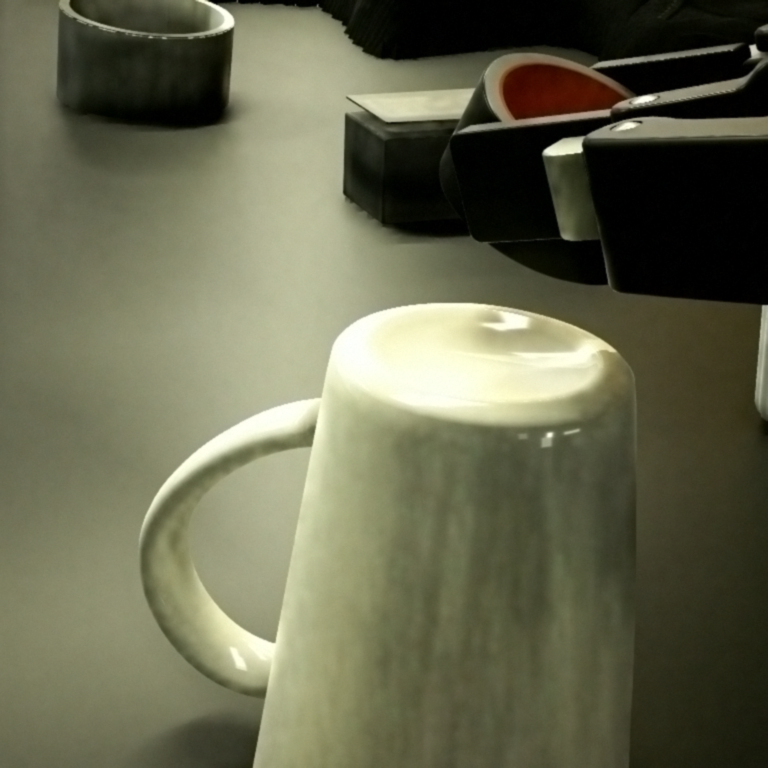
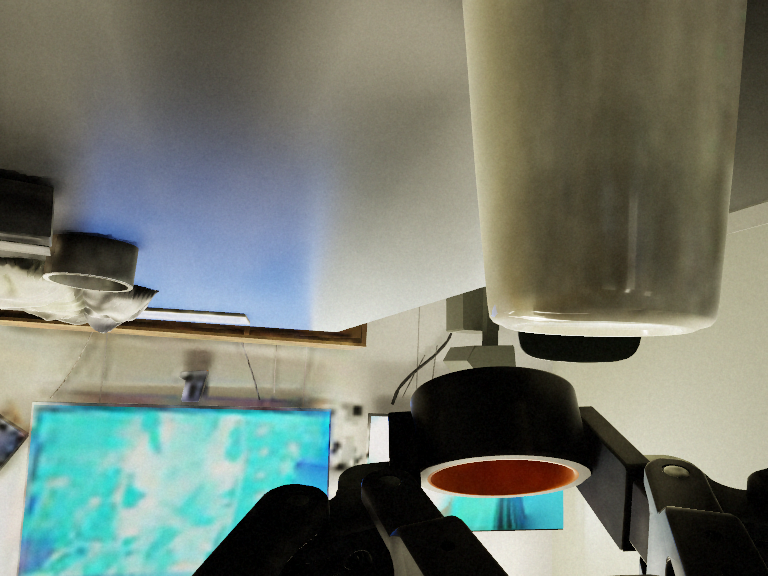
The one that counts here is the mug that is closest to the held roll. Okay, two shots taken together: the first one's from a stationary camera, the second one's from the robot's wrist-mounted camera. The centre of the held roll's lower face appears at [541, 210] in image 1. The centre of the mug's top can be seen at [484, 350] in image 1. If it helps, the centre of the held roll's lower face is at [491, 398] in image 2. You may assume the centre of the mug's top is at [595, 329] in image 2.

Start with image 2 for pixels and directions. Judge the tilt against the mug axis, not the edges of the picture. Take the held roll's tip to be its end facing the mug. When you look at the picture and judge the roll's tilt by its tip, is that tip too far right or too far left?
The tip is too far left.
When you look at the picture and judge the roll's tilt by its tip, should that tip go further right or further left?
The tip should go further right.
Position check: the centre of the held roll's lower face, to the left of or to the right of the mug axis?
left
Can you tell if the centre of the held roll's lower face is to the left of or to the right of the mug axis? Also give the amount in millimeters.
28.6 mm left
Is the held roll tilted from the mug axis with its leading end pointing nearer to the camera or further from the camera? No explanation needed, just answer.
further
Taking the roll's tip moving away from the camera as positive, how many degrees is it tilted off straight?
23°
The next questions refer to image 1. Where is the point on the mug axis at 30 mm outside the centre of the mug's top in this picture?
[500, 204]
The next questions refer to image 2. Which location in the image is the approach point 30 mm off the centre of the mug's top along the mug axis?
[595, 438]
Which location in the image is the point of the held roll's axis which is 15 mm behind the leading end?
[496, 450]
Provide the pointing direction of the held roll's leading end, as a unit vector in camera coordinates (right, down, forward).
[0.01, -0.84, 0.54]
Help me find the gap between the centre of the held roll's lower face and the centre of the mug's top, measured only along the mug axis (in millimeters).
21.0
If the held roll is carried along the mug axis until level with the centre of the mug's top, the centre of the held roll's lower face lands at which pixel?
[492, 326]
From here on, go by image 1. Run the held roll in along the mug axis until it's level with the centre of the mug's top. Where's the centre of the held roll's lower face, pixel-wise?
[529, 305]
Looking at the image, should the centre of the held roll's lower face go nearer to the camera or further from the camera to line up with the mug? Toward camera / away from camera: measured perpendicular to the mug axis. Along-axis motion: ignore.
nearer
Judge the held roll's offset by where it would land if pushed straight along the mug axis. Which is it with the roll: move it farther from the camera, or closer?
Move it closer to the camera, 27.5 mm.
